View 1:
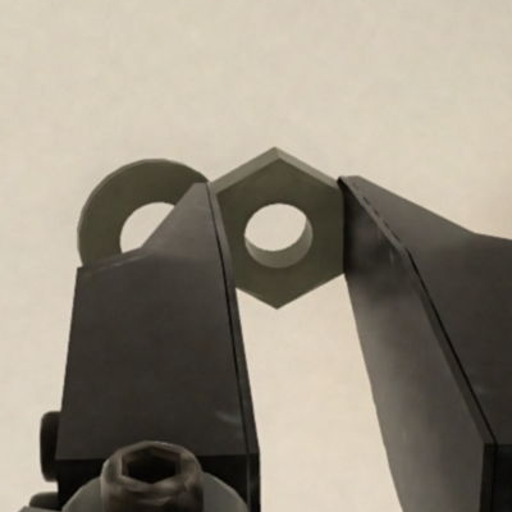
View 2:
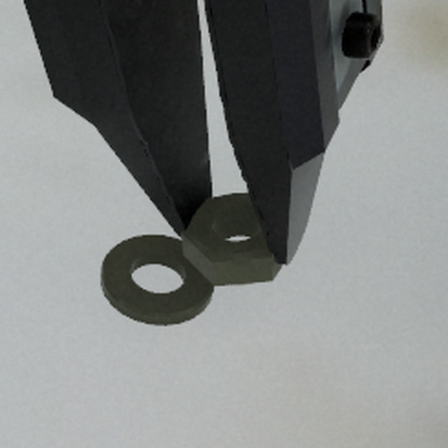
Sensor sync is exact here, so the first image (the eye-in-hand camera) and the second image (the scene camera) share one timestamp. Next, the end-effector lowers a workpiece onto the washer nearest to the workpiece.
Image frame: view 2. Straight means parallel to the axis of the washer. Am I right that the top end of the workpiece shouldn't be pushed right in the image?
No
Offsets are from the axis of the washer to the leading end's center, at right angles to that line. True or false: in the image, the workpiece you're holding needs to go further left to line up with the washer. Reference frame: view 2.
True
